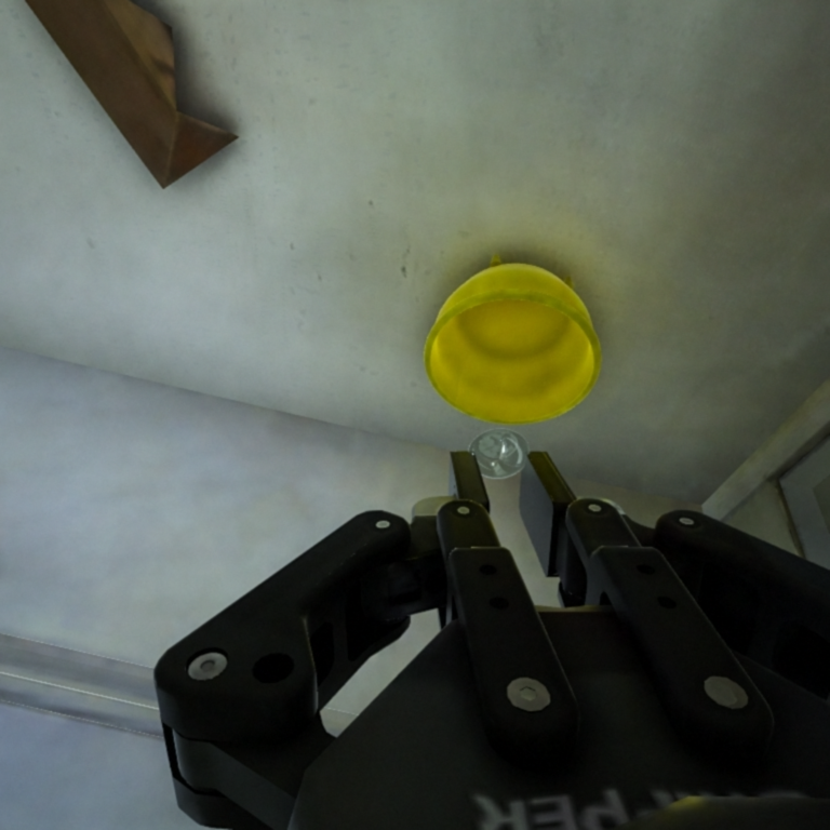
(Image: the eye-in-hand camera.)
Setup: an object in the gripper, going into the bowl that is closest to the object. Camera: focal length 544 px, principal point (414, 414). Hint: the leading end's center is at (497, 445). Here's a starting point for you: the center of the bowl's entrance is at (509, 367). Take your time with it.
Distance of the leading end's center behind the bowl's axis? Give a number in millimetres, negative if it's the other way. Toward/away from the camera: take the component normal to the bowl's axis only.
6.0
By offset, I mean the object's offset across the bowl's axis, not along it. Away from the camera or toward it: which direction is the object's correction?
Toward the camera.
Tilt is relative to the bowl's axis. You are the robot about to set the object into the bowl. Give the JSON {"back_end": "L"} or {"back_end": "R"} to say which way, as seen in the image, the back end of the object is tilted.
{"back_end": "R"}
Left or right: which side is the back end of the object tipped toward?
Right
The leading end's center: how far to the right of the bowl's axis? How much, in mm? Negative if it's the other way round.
-1.7
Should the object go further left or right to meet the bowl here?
right
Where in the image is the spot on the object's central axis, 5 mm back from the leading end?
(499, 457)
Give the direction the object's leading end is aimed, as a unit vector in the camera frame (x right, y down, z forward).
[-0.01, -0.71, 0.71]
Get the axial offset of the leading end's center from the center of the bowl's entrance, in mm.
29.8
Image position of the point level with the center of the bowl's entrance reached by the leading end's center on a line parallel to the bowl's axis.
(503, 379)
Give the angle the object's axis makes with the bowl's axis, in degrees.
10
